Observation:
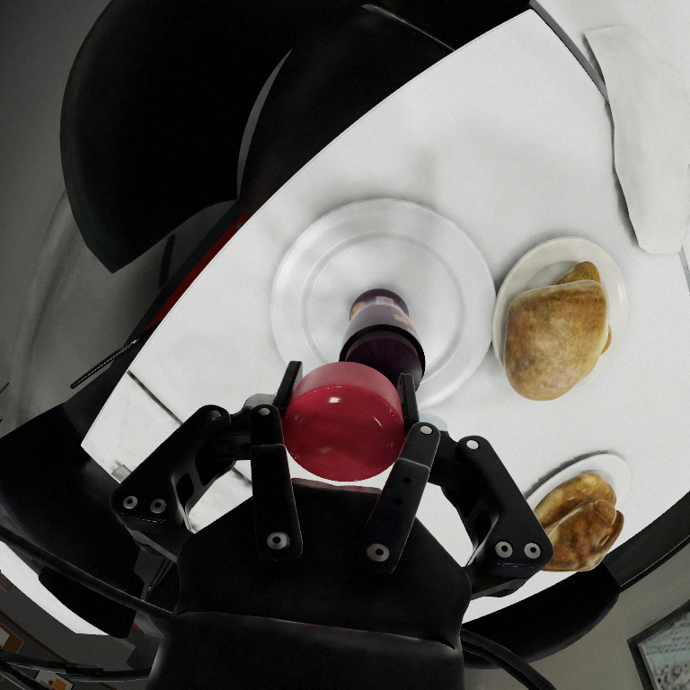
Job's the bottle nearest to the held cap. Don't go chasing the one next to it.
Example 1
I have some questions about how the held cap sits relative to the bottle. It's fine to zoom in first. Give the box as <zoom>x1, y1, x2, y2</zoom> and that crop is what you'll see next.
<zoom>250, 320, 460, 530</zoom>
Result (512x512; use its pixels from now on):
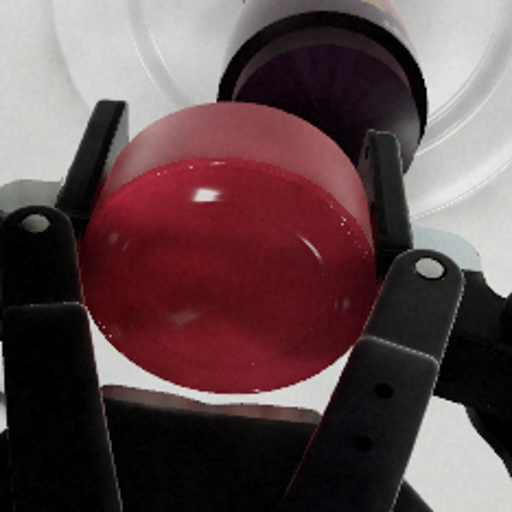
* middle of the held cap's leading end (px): [234, 221]
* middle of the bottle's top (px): [323, 134]
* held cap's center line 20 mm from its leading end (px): [225, 286]
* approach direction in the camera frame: [0.07, -0.37, 0.93]
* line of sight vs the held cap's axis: 33 degrees
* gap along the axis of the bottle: 31.6 mm
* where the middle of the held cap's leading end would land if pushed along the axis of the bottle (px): [244, 144]
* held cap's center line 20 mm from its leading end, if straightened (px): [225, 286]
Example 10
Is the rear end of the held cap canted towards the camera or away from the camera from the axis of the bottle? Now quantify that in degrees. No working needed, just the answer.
0 degrees
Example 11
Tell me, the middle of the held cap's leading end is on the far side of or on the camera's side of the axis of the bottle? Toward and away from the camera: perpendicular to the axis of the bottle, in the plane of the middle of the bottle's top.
far side
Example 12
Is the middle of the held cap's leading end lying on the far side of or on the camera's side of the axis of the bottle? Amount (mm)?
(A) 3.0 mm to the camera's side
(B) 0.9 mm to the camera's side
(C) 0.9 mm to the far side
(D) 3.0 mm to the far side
D
